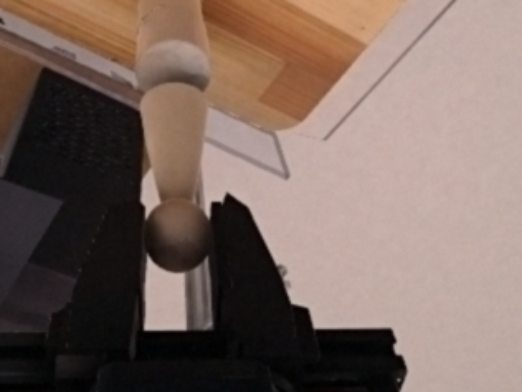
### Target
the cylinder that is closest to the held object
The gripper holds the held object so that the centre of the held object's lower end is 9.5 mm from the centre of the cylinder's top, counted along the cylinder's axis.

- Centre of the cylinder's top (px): (173, 74)
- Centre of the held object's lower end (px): (174, 106)
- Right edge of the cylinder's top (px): (212, 73)
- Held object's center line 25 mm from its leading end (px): (175, 162)
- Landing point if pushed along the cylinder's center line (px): (173, 91)
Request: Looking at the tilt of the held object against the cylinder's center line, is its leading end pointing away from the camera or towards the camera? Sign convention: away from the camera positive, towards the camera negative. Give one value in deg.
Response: -10
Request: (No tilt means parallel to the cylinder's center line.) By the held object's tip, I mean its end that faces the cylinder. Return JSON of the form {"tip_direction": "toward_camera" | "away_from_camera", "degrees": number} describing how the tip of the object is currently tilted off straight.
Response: {"tip_direction": "toward_camera", "degrees": 10}
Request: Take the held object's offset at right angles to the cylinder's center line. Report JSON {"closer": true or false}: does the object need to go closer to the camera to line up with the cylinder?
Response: {"closer": true}
